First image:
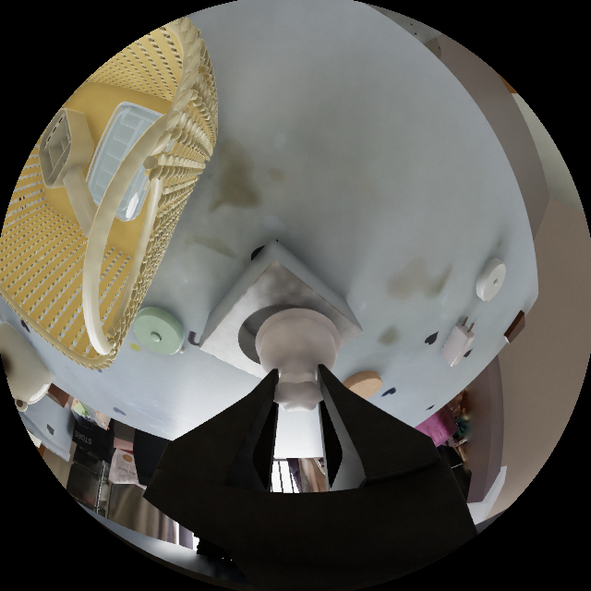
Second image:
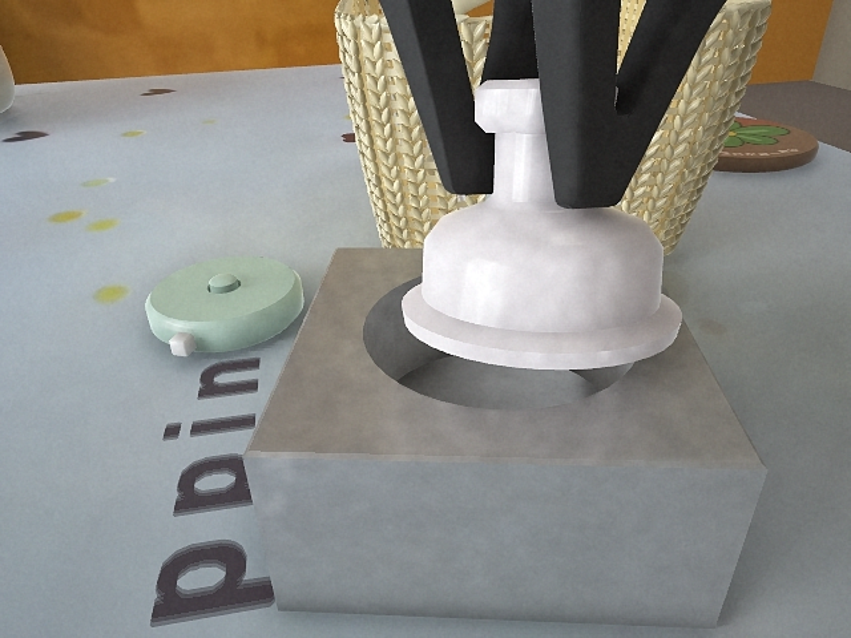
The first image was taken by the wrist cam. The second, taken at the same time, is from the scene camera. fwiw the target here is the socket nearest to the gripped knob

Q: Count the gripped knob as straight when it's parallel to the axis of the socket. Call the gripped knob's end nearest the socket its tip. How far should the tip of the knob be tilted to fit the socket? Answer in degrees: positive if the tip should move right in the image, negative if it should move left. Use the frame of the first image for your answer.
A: -7°

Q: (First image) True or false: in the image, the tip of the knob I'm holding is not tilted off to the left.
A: True

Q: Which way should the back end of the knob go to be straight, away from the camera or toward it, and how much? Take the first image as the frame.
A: Away from the camera, 9 degrees.
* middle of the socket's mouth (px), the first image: (282, 340)
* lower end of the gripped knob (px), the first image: (297, 344)
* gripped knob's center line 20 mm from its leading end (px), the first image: (298, 366)
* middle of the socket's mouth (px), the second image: (498, 324)
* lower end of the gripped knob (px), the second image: (536, 316)
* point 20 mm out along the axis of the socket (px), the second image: (501, 236)
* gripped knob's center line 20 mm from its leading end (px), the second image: (541, 214)
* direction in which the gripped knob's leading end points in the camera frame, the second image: [0.01, 0.94, 0.33]
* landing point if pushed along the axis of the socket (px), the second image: (534, 340)
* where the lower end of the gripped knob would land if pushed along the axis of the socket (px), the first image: (296, 338)

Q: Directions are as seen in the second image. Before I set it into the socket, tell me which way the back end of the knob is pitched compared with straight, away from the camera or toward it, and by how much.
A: Away from the camera by 11°

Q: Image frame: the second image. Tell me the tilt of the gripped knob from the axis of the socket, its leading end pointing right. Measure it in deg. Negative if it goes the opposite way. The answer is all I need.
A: +1
